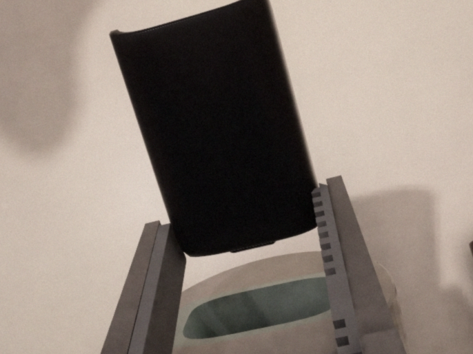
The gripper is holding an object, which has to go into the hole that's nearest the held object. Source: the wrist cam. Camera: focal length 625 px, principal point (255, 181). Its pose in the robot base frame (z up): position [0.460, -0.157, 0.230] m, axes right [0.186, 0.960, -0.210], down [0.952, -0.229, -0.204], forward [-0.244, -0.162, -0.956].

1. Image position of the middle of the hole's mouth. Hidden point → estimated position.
(261, 306)
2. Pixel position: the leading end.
(255, 239)
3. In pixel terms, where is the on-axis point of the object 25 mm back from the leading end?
(227, 142)
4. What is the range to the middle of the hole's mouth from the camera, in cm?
15.6 cm
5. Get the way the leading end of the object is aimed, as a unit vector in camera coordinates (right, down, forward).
[0.27, 0.93, 0.24]
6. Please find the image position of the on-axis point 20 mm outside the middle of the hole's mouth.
(239, 231)
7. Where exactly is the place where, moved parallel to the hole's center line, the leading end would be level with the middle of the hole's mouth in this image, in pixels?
(272, 298)
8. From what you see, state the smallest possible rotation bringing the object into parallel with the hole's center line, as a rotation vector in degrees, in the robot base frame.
[0, -1, 0]
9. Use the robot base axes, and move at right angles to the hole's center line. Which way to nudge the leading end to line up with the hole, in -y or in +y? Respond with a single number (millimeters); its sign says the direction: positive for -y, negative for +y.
3
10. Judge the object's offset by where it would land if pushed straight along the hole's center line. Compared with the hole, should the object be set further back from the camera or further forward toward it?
Further forward
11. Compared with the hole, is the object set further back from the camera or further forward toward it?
Further back
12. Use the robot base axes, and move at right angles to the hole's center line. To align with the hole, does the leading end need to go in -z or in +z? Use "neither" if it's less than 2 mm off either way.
+z
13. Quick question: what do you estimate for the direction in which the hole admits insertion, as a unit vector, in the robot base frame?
[0.89, 0.00, -0.47]
